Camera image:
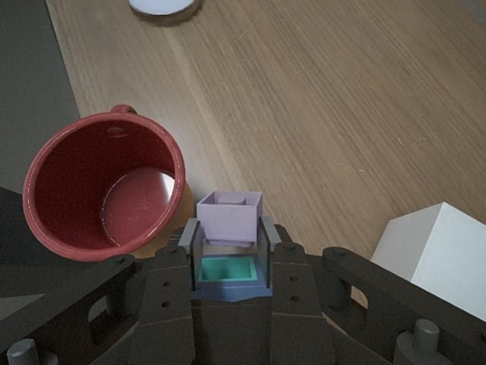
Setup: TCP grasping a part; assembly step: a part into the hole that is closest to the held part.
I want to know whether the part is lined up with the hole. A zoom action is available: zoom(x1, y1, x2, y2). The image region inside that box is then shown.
zoom(140, 140, 320, 320)
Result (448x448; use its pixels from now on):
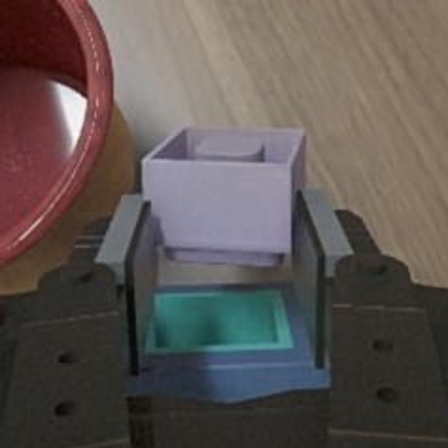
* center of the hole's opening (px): (210, 318)
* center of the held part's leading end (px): (232, 240)
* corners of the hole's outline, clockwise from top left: (154, 298), (270, 294), (279, 342), (138, 348)
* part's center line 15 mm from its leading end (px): (231, 180)
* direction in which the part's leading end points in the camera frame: [0.01, 0.98, 0.20]
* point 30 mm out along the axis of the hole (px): (207, 203)
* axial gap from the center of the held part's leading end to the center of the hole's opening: 23.3 mm
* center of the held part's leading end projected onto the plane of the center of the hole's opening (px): (234, 336)
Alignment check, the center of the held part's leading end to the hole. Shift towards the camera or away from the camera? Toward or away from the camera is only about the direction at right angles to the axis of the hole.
away
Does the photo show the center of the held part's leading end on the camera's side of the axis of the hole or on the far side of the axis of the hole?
camera's side
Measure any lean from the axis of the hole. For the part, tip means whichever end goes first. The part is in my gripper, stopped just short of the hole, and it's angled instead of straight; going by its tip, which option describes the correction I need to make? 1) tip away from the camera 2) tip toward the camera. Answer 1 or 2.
2
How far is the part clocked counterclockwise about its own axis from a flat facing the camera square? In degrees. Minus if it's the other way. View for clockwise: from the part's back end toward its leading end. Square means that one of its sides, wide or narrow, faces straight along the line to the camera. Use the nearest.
-12
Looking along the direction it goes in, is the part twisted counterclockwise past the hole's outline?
No.
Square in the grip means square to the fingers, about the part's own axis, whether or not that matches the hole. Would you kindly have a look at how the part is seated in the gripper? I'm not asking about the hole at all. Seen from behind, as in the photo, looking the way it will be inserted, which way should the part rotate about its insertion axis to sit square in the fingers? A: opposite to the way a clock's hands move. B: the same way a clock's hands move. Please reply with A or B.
A
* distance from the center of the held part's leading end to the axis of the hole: 13.2 mm
